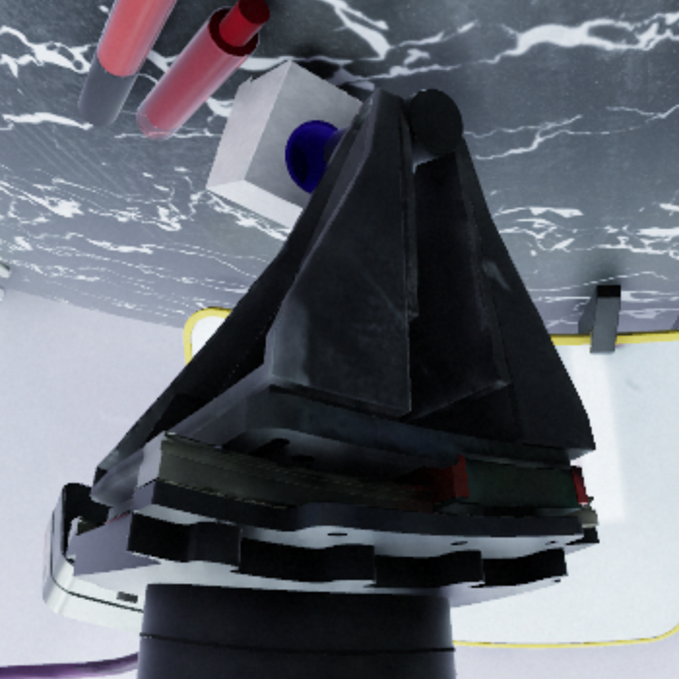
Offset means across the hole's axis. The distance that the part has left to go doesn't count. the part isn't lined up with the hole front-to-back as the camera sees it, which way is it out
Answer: back, away from the camera
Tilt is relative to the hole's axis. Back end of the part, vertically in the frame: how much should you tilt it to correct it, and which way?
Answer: 4°, down
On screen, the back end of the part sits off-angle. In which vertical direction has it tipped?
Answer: Up
